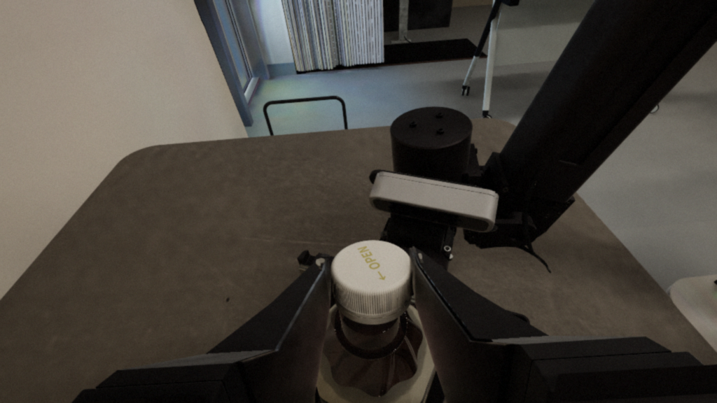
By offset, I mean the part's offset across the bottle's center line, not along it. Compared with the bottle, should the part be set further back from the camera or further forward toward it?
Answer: Further forward
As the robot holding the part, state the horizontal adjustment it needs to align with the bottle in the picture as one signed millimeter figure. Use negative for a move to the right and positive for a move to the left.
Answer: +2 mm
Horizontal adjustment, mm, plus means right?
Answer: -2 mm
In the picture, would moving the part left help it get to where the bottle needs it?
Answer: Yes
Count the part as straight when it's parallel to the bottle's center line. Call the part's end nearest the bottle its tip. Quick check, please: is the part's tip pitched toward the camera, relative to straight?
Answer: Yes
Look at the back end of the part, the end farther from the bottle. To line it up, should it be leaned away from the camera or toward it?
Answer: Toward it
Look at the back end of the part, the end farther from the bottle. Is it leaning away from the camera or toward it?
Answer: Away
